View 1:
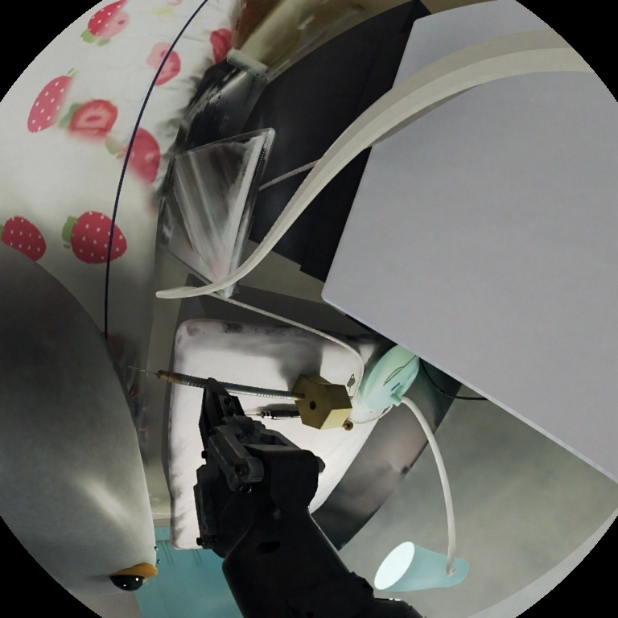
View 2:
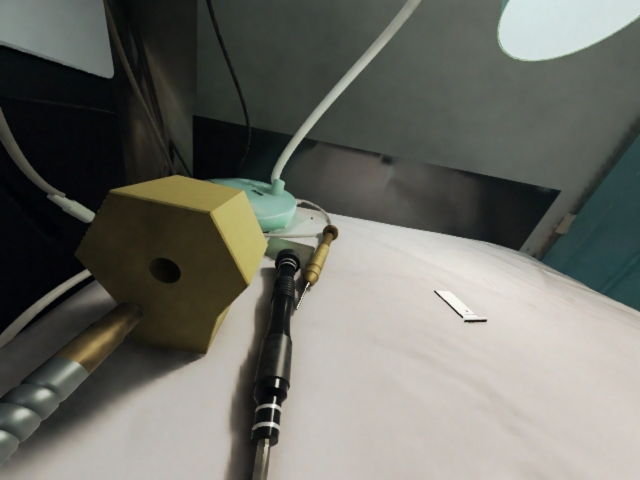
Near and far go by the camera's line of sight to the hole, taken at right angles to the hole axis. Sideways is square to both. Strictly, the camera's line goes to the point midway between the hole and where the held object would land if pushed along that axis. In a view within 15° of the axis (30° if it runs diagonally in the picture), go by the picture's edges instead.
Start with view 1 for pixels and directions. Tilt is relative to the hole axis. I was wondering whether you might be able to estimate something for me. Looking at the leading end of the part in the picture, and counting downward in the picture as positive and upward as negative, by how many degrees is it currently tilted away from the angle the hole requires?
+4°
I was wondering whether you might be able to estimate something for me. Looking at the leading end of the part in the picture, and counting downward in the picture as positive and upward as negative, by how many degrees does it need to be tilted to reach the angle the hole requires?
-4°
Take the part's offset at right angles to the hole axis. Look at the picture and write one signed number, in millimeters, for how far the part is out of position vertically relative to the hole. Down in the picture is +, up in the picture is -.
-8.7 mm
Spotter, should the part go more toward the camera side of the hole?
Yes
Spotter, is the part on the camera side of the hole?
No
